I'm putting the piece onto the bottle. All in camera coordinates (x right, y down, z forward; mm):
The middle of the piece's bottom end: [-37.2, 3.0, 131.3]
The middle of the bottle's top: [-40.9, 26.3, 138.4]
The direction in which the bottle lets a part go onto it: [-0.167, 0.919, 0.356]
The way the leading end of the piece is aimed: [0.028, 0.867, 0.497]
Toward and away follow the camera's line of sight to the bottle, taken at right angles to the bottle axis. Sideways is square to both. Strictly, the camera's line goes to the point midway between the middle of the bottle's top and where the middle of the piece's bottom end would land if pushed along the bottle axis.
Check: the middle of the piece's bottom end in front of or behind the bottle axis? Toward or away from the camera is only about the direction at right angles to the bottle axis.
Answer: behind
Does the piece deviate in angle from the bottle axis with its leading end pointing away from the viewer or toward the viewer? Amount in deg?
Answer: 6.0° away
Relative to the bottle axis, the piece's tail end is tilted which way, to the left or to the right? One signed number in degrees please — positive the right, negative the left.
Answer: -12.8
